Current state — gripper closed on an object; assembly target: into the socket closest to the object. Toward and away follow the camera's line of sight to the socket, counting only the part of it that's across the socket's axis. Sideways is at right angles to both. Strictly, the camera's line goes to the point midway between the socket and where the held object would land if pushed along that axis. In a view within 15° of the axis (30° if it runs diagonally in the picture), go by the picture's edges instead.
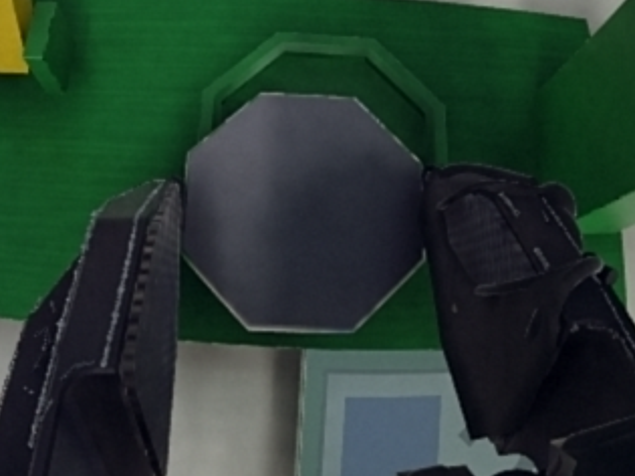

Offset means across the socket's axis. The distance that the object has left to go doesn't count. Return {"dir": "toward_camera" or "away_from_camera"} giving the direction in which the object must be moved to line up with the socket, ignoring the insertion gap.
{"dir": "away_from_camera"}
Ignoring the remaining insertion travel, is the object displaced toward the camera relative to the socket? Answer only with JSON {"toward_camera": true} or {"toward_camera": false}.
{"toward_camera": true}
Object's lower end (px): (300, 220)
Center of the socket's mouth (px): (325, 145)
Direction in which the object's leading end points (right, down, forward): [0.00, 0.38, 0.93]
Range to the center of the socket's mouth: 12.4 cm
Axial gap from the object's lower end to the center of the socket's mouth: 0.0025 m
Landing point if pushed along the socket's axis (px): (299, 222)
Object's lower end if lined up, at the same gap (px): (326, 141)
